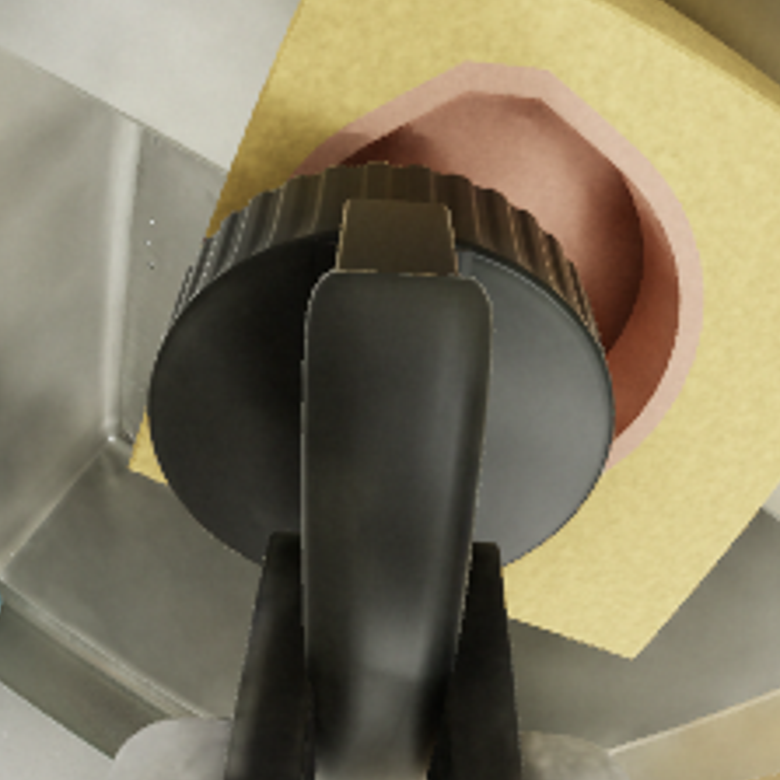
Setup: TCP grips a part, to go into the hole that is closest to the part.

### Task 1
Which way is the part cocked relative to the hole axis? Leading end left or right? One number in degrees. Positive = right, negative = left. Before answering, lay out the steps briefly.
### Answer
Leading end at (382, 359)
50 mm back along its center line: (374, 606)
If it were straight, that would be at (351, 555)
The difference has a component of 22.2 px right
At about 8.76 px/mm, that's 22.2 / 8.76 = 2.5 mm
Its rear end leans asin(2.5 / 50) = 3° that way, so its leading end points left
Answer: -3
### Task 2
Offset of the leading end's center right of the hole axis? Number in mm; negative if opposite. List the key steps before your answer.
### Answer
Leading end at (382, 359), hole at (478, 322)
Gap along the axis ≈ 6.9 mm
Pushed straight in, it lands at (385, 341)
Its miss has a component of 92.2 px left
Scale that way ≈ 5.92 px/mm
Offset = 92.2 / 5.92 = 15.6 mm
Answer: -15.6
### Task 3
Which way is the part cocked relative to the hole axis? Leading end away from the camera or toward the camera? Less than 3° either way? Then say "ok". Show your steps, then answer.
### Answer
Leading end at (382, 359)
50 mm back along its center line: (374, 606)
If it were straight, that would be at (351, 555)
The difference has a component of 53.6 px away from the camera
At about 6.55 px/mm, that's 53.6 / 6.55 = 8.2 mm
Its rear end leans asin(8.2 / 50) = 9° that way, so its leading end points toward the camera
Answer: Toward
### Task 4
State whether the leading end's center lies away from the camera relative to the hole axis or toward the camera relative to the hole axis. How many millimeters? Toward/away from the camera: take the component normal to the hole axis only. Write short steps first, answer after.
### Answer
Leading end at (382, 359), hole at (478, 322)
Gap along the axis ≈ 6.9 mm
Pushed straight in, it lands at (385, 341)
Its miss has a component of 22.6 px away from the camera
Scale that way ≈ 5.41 px/mm
Offset = 22.6 / 5.41 = 4.2 mm
Answer: Away, 4.2 mm
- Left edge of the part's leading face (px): (175, 358)
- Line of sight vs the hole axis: 23°
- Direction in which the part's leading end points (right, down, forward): [-0.01, -0.63, 0.77]
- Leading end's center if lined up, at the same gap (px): (479, 339)
